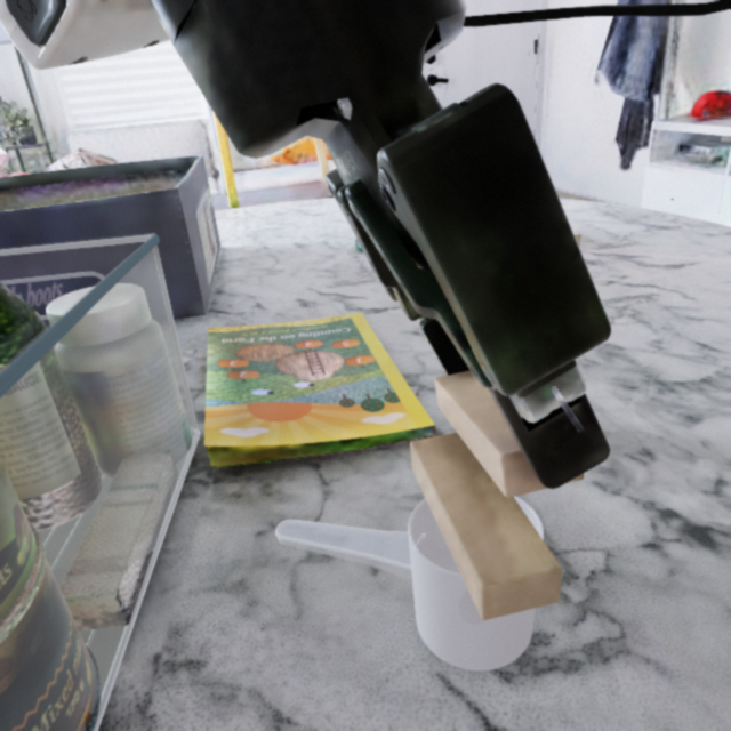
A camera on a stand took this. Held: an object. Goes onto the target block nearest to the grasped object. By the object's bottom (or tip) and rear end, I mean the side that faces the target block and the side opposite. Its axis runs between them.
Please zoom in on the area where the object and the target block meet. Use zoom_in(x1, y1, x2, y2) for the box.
zoom_in(310, 280, 670, 640)
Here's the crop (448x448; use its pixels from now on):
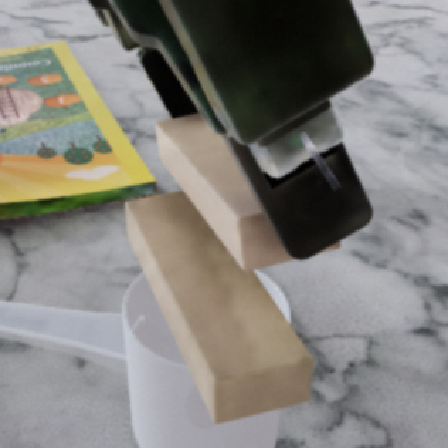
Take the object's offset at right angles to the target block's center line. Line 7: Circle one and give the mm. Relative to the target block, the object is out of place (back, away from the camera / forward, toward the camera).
Back, away from the camera, 18.1 mm
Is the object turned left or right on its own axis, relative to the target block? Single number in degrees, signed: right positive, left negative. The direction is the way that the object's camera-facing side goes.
-2
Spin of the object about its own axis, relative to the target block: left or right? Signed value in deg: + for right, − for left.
-2
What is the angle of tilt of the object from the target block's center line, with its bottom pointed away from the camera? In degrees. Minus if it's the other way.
-7
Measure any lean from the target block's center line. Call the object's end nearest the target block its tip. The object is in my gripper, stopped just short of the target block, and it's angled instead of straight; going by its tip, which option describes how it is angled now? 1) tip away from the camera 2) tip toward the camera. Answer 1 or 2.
2
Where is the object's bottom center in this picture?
[235, 197]
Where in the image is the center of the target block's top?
[204, 266]
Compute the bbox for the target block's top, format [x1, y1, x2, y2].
[124, 185, 316, 383]
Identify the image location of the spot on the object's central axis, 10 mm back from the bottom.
[231, 165]
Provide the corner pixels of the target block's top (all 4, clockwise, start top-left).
[124, 199], [198, 185], [316, 360], [213, 383]
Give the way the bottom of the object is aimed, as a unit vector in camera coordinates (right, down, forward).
[0.19, 0.93, 0.30]
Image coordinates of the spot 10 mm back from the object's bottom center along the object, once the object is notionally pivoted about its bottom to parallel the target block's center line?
[236, 167]
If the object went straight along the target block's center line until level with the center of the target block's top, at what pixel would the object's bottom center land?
[234, 228]
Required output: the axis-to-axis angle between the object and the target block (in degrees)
11°
